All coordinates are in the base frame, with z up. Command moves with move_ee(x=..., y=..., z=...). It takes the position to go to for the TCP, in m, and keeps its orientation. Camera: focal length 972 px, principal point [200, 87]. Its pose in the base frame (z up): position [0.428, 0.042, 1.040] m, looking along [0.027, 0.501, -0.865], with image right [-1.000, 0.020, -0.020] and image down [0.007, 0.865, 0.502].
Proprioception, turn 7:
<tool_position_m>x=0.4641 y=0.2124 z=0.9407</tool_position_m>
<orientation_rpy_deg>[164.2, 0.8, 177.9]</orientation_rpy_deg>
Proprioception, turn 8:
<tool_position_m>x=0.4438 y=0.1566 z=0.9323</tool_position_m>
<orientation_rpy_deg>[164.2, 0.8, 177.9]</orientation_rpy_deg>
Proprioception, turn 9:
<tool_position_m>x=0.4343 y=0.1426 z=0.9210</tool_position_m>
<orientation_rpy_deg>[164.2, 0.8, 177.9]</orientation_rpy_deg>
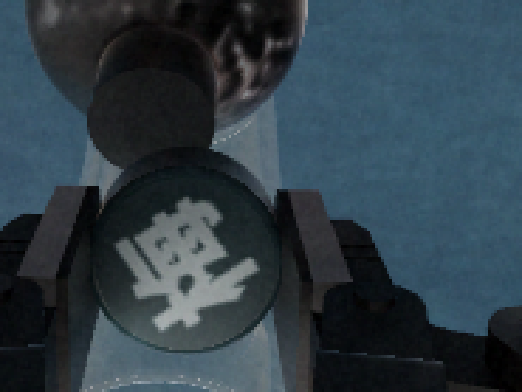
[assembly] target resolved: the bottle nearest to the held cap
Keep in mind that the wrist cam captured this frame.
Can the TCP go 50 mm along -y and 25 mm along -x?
move_ee(x=0.4093, y=0.0926, z=0.9210)

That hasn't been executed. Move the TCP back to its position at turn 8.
move_ee(x=0.4438, y=0.1566, z=0.9323)
